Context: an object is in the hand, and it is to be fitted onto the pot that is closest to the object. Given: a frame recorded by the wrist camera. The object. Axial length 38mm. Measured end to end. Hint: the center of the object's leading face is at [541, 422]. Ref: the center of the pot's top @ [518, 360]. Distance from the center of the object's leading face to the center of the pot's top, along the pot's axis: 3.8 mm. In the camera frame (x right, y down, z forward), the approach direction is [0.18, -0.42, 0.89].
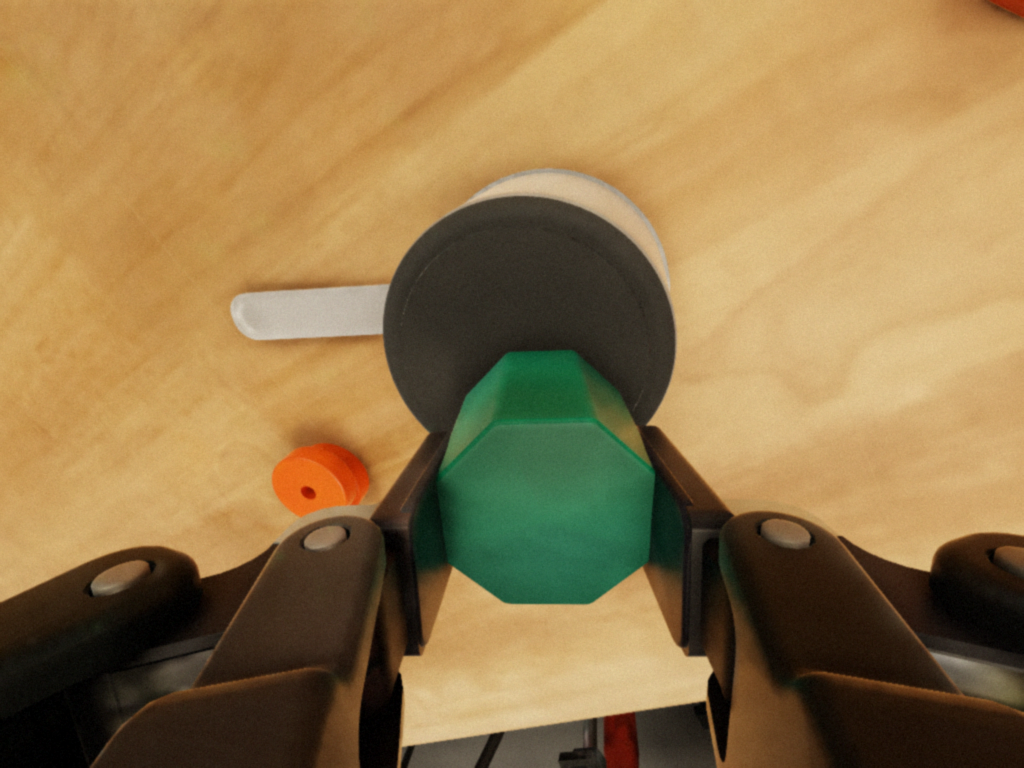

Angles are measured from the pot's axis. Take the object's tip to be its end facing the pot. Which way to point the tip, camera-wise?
Toward the camera.
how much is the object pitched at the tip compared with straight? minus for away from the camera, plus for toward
-6°
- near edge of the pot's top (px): [556, 230]
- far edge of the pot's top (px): [490, 459]
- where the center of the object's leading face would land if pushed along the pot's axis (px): [543, 415]
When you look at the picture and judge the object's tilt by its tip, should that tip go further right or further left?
The tip should go further right.
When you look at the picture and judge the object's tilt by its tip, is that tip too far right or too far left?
The tip is too far left.
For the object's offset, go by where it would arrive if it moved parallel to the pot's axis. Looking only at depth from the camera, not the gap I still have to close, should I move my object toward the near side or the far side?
Toward the near side.
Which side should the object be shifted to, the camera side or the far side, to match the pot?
The camera side, 12.6 mm.
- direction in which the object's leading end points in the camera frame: [0.05, -0.35, 0.93]
